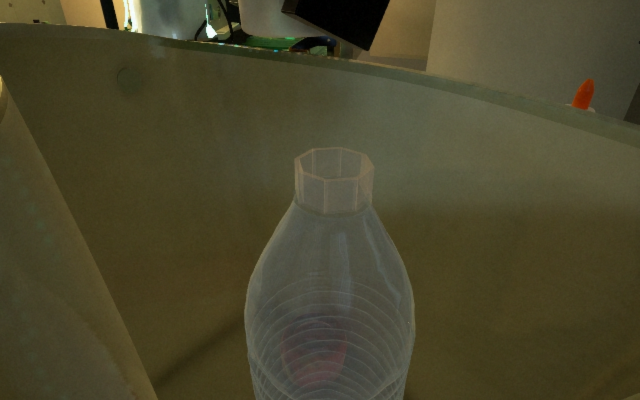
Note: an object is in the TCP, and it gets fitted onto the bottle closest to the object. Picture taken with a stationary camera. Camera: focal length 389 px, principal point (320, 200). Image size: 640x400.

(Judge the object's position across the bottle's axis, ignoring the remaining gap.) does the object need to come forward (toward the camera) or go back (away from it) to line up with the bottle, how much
forward, 7 mm
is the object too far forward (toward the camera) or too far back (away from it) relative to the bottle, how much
too far back, 7 mm
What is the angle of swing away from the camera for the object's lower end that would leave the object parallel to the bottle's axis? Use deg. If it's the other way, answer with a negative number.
+1
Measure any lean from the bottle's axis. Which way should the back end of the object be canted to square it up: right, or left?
It should be canted right.
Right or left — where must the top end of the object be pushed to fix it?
It must be pushed to the right.
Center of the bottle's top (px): (333, 162)
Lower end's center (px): (297, 29)
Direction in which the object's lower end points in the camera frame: [0.03, 0.86, 0.51]
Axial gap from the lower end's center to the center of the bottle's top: 34 mm
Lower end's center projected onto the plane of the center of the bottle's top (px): (299, 152)
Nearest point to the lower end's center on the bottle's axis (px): (338, 34)
